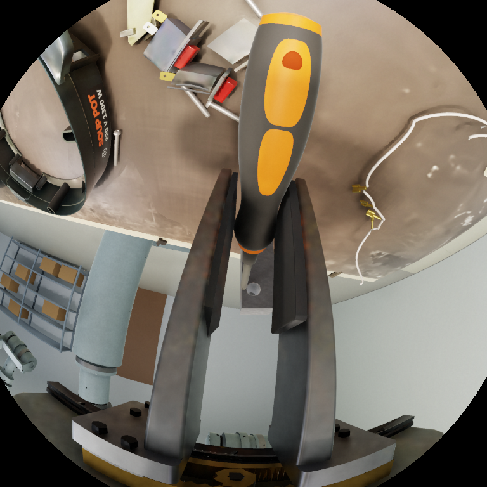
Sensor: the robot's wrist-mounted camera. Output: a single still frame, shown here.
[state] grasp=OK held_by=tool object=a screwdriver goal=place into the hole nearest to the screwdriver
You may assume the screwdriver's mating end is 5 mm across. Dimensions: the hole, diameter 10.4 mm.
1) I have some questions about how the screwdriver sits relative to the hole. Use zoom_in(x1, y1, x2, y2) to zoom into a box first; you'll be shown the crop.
zoom_in(190, 240, 290, 340)
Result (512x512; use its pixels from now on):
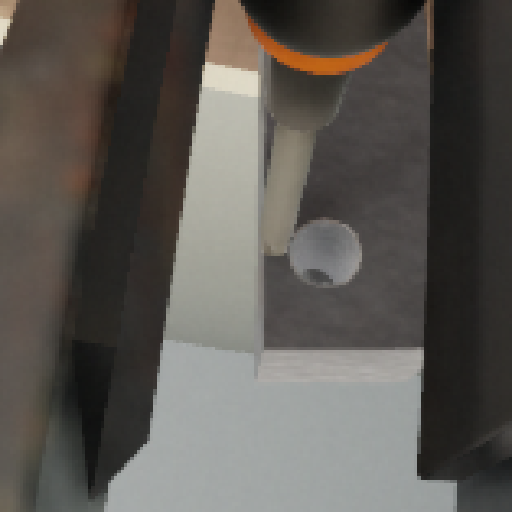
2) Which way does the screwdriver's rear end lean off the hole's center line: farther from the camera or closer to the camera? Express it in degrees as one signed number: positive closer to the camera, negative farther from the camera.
-7
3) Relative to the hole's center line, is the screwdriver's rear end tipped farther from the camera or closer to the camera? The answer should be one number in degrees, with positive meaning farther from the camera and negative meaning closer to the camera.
7
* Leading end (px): (271, 251)
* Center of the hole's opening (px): (325, 253)
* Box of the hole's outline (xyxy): [291, 221, 358, 285]
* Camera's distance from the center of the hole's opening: 15.3 cm
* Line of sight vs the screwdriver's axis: 22°
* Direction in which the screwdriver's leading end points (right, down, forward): [-0.08, 0.57, 0.82]
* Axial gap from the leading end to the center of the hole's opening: 0.2 mm
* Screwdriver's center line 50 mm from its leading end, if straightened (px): (292, 130)
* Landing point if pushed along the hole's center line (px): (271, 251)
